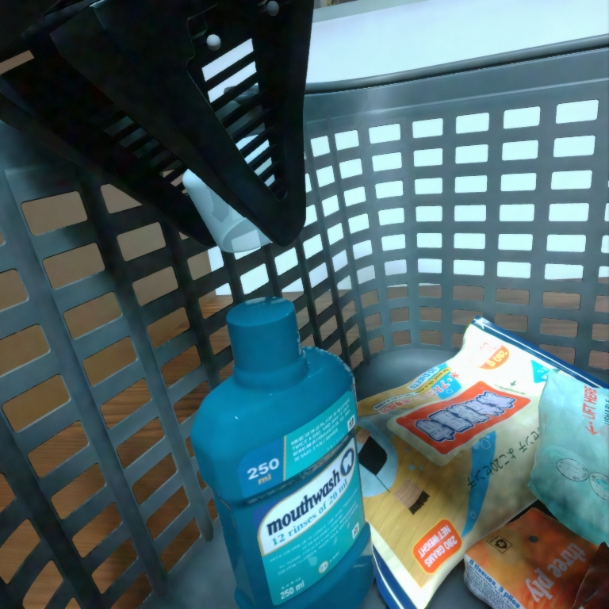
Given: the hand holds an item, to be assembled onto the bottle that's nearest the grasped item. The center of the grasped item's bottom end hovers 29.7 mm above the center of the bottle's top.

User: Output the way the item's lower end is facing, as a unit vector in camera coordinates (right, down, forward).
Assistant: [0.36, 0.77, 0.53]
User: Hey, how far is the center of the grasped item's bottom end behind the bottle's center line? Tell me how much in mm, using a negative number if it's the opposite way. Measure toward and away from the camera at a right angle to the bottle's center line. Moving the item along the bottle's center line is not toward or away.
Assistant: 1.8
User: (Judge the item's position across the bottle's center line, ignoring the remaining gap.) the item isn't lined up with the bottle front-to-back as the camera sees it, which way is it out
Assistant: back, away from the camera
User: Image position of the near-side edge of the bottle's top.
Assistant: [261, 322]
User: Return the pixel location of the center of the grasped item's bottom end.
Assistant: [260, 227]
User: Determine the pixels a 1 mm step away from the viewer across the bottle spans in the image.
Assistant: 1.0
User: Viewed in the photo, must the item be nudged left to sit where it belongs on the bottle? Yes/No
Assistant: Yes
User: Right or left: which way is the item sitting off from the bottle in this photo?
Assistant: right
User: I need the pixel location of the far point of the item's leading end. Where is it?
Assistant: [255, 212]
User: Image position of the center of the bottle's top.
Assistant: [259, 308]
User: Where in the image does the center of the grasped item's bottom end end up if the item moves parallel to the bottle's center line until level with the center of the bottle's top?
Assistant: [274, 304]
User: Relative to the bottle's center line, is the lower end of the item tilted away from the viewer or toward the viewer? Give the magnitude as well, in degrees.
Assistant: 10 deg away
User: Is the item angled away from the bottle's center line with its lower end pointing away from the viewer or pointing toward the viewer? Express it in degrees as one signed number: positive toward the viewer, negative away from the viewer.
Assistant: -10
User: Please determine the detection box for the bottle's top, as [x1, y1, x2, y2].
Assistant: [225, 295, 294, 323]
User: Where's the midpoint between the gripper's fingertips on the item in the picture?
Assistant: [252, 235]
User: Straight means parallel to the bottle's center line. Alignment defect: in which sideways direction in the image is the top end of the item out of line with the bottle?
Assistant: Left
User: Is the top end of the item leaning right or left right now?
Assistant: Left
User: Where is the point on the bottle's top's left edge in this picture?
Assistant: [225, 314]
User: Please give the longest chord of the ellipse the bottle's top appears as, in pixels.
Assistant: 69
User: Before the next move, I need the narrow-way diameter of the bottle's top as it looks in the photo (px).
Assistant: 25
